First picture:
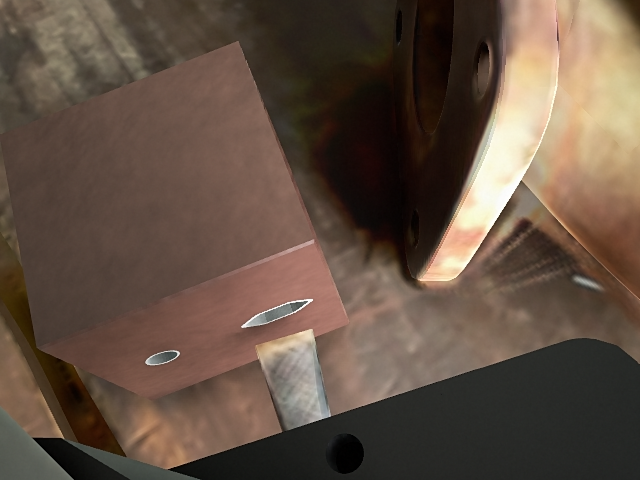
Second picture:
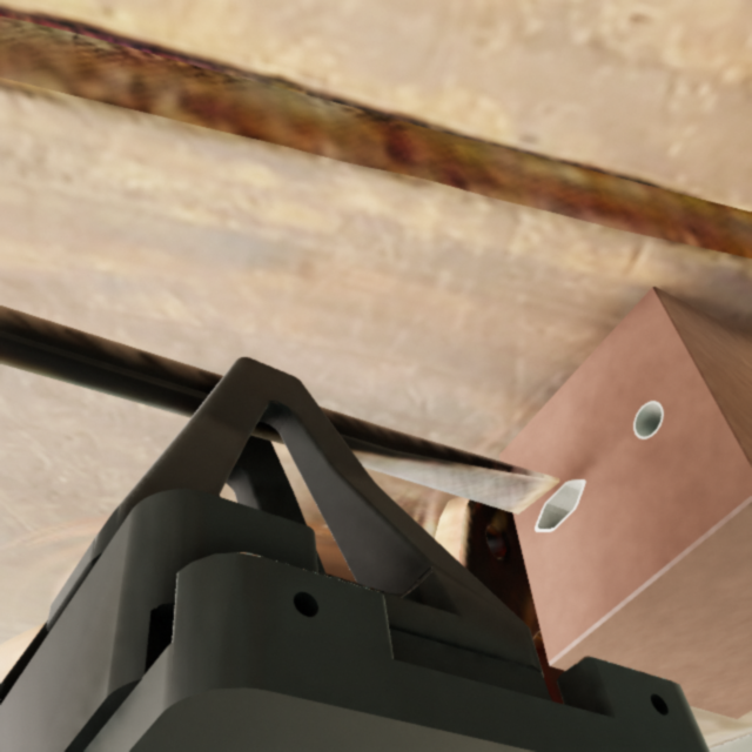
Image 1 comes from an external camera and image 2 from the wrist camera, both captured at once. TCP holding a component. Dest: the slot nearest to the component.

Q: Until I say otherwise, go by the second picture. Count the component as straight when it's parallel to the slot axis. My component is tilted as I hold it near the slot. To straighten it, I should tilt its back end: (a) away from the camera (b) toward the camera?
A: a
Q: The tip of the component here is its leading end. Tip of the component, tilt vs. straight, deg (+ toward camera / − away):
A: -7°
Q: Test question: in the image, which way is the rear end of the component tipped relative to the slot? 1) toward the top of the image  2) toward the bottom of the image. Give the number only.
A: 2
